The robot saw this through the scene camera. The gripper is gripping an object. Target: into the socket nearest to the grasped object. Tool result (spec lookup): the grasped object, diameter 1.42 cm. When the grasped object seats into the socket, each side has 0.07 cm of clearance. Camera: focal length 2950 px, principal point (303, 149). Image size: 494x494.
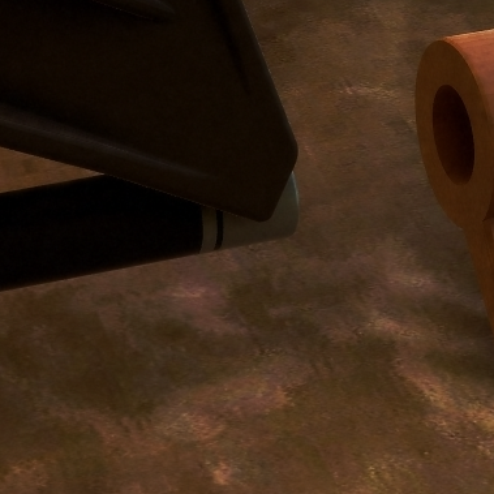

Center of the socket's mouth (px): (453, 135)
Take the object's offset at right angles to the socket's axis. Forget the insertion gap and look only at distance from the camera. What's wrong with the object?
Too far from the camera.
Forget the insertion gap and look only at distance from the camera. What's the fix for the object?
Move it toward the camera.
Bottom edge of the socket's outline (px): (462, 186)
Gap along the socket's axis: 25 mm
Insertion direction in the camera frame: [0.93, -0.16, 0.33]
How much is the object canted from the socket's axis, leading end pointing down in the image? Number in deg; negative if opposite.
0
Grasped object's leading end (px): (291, 188)
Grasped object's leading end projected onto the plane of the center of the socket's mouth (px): (447, 160)
